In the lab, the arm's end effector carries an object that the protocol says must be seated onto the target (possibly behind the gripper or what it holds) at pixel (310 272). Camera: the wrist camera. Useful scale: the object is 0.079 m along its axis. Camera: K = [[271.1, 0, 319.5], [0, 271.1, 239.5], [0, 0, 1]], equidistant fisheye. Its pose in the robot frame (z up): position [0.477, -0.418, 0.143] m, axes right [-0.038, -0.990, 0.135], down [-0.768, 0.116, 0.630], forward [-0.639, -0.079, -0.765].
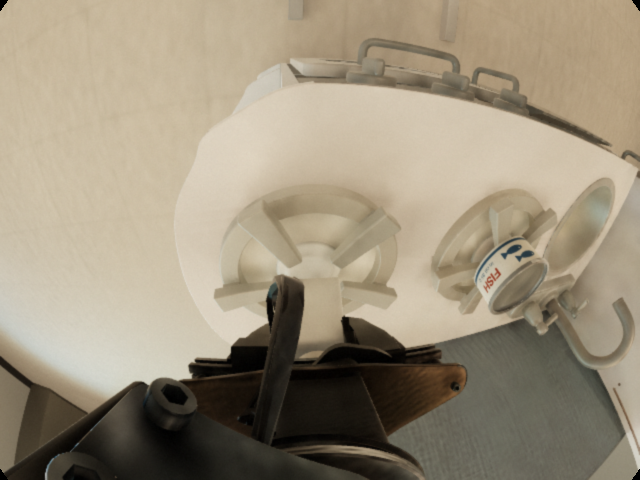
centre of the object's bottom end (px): [312, 302]
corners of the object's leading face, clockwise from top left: [283, 279], [339, 276], [338, 322], [287, 325]
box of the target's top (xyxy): [286, 254, 334, 288]
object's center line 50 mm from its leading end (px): [316, 351]
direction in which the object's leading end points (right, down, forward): [-0.07, -0.31, 0.95]
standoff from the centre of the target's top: 23.5 mm
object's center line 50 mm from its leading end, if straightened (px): [322, 370]
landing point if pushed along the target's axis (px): [308, 276]

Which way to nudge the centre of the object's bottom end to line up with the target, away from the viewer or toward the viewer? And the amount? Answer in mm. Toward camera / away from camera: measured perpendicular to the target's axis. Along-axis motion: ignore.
toward, 4.0 mm

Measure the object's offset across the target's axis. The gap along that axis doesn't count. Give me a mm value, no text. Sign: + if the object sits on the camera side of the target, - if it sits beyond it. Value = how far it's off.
-4.0

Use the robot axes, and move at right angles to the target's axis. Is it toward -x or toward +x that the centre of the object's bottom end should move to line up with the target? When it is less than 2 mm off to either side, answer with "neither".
+x

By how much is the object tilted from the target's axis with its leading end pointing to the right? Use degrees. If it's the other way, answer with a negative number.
2

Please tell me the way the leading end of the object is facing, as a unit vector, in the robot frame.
[-0.37, -0.05, -0.93]

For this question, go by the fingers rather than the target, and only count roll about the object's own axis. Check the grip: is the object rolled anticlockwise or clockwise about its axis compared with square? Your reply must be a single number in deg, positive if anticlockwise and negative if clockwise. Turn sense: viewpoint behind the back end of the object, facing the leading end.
-2

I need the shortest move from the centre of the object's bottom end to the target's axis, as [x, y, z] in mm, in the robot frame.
[4.1, -1.8, 0.0]

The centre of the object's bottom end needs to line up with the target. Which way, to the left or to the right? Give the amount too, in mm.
right, 1.9 mm

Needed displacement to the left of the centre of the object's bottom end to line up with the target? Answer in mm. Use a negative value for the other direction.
-1.9

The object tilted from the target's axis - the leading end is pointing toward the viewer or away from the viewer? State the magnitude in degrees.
away, 22°

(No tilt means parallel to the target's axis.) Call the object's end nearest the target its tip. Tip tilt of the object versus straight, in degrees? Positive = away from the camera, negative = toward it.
+22°

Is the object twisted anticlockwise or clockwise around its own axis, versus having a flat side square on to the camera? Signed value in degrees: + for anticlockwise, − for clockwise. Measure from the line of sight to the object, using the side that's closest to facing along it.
-2
